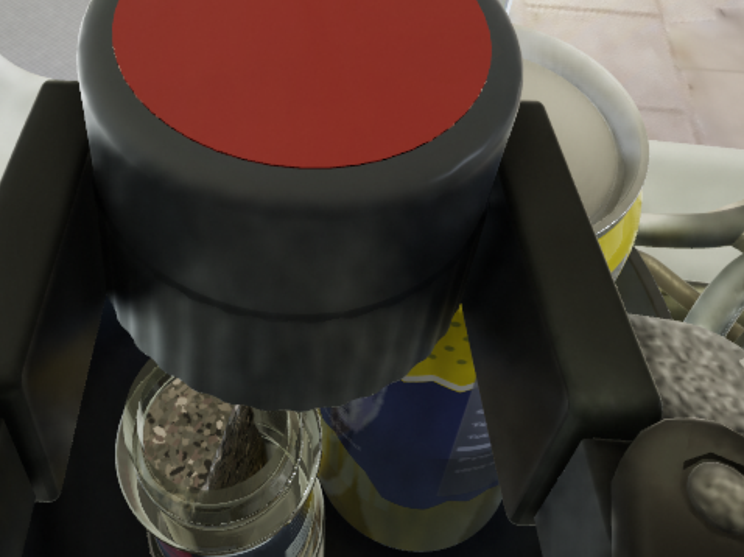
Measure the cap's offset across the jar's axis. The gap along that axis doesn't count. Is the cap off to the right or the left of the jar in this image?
The right
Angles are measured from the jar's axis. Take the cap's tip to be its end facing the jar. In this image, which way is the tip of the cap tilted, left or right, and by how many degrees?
Left, 4 degrees
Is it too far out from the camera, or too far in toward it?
Too far in toward the camera, 7.5 mm.
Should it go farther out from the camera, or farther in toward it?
Farther out from the camera, 7.5 mm.
